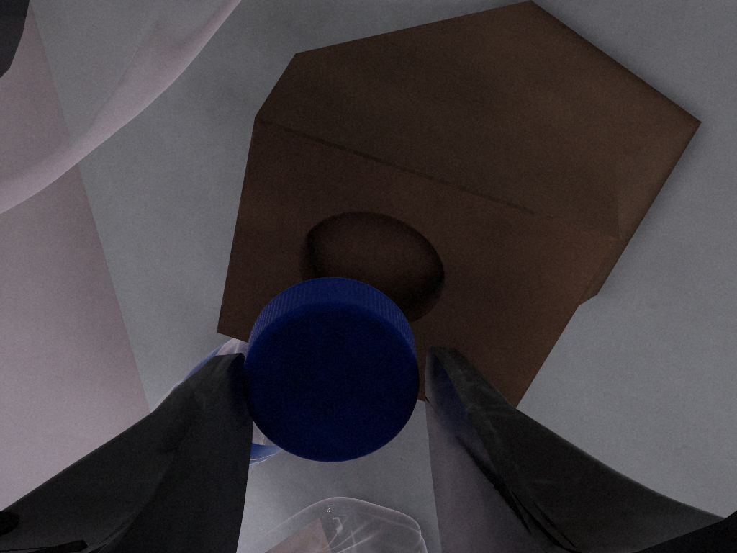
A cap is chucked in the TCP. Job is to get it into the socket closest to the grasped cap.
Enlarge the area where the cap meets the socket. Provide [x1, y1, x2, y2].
[200, 90, 650, 540]
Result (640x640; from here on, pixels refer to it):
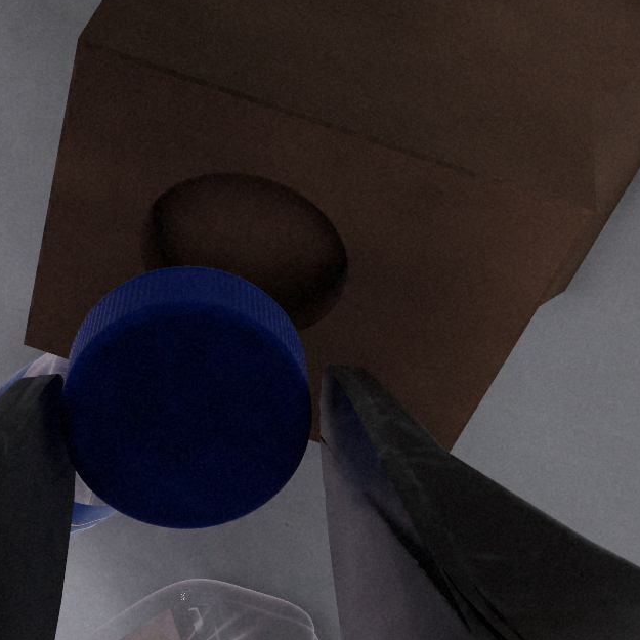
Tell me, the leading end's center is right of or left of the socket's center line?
Left
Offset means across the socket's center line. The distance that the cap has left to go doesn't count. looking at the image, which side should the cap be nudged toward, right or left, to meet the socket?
right
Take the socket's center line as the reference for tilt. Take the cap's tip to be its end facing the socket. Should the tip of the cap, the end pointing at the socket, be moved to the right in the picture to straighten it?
Yes
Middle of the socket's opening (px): (242, 259)
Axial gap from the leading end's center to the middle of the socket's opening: 34.3 mm
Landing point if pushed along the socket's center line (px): (241, 216)
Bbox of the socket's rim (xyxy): [140, 173, 347, 337]
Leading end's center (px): (187, 377)
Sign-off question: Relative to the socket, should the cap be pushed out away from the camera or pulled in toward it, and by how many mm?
Out away from the camera, 8.2 mm
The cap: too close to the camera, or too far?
Too close
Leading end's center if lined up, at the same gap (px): (190, 422)
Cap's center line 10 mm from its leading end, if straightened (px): (168, 436)
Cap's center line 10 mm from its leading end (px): (186, 413)
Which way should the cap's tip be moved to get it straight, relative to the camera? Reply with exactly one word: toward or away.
toward
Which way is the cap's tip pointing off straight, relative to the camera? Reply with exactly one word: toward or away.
away
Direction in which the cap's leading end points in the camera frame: [-0.03, -0.33, 0.94]
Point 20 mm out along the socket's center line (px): (213, 348)
